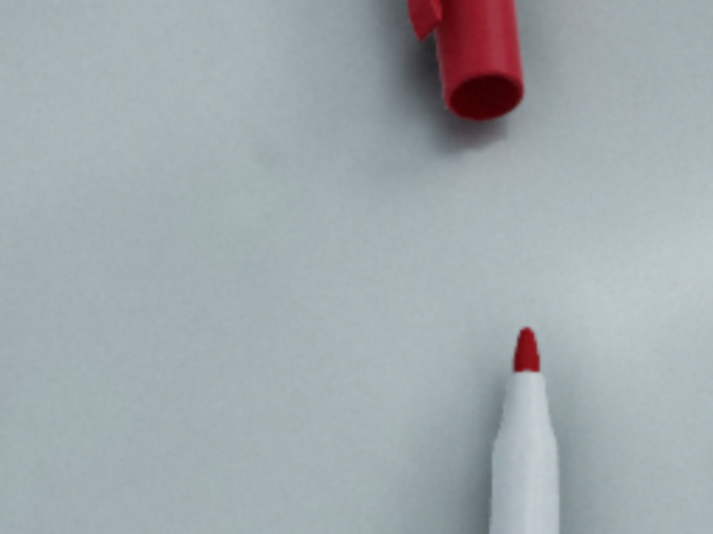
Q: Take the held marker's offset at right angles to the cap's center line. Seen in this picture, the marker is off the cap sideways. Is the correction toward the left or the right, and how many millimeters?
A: Toward the left, 1.7 mm

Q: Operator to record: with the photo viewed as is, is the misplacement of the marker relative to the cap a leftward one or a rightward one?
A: Rightward

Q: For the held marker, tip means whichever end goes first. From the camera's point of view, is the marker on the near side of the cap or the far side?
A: The near side.

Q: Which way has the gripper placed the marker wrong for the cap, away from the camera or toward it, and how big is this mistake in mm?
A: Toward the camera, 2.7 mm.

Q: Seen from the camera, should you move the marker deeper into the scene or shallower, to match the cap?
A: Deeper

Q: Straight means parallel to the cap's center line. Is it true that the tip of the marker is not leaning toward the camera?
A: Yes

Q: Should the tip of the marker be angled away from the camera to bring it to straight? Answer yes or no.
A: no

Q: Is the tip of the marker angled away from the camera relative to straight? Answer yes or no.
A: yes

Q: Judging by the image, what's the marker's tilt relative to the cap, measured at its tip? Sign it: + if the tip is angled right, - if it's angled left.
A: 7°

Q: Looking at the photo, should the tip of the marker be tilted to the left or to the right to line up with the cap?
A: To the left.
